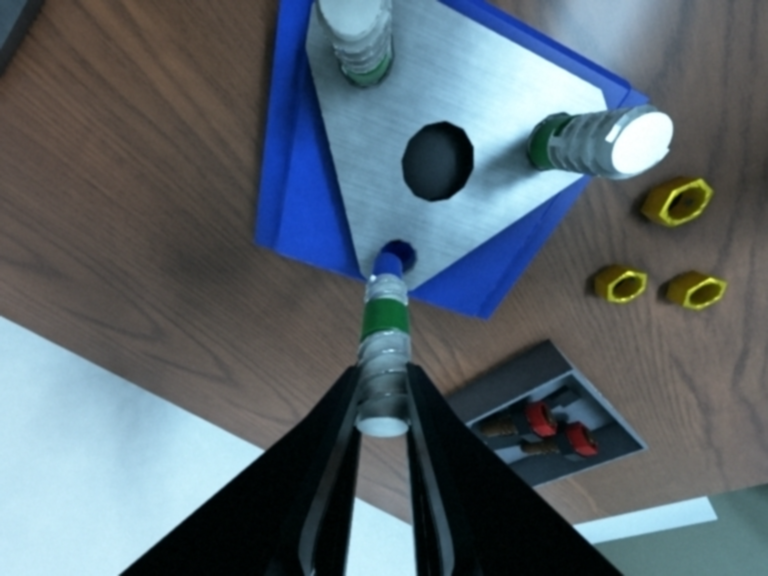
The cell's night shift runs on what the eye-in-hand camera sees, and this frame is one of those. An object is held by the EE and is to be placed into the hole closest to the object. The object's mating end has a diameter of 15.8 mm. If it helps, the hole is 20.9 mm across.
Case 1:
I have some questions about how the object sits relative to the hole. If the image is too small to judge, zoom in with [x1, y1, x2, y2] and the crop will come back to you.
[330, 180, 460, 310]
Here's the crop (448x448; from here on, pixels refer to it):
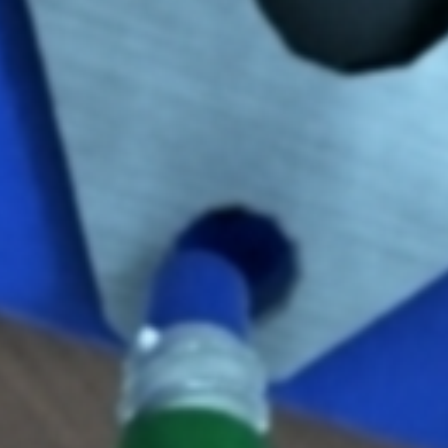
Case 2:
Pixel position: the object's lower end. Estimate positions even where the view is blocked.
[197, 283]
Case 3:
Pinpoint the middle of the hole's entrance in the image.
[232, 270]
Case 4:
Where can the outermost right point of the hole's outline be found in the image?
[299, 268]
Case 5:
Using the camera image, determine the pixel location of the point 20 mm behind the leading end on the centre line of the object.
[195, 363]
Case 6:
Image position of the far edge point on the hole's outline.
[232, 329]
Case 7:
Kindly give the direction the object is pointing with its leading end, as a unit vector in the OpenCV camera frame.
[0.03, -0.66, 0.75]
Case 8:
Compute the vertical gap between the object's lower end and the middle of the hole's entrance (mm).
5.7 mm
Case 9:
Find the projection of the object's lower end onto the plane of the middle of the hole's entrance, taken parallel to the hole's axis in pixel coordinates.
[197, 269]
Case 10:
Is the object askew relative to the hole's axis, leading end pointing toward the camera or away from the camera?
toward
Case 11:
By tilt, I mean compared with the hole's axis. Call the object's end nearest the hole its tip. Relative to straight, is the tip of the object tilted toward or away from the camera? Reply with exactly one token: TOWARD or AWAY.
TOWARD
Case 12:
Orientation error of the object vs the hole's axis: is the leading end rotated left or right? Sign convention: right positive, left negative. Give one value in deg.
0.8
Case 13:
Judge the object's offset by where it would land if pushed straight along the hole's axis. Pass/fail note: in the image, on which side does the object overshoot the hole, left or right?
Left
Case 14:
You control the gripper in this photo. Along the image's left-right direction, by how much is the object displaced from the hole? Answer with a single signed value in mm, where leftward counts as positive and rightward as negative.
+5.8 mm
